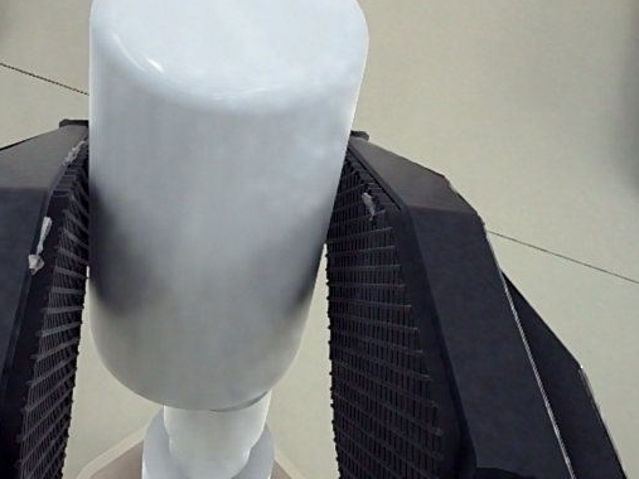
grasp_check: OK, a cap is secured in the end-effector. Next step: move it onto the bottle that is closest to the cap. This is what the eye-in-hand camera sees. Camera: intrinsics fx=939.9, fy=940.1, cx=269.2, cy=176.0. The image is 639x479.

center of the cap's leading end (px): x=197, y=319
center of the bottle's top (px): x=222, y=359
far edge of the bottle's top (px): x=228, y=314
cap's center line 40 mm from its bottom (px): x=231, y=27
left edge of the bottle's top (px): x=167, y=353
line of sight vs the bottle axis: 33 degrees
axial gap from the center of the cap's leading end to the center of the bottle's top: 18 mm
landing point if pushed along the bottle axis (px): x=188, y=401
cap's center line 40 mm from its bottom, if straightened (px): x=229, y=34
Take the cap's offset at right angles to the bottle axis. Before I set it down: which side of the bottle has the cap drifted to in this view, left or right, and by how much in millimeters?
Left, 4 millimeters
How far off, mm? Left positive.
4 mm
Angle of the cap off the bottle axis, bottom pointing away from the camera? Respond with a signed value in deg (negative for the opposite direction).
-1
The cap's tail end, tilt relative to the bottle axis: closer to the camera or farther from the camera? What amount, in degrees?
farther, 1 degree
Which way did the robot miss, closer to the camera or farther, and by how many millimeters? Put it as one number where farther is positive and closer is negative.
-7 mm
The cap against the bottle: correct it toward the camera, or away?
away
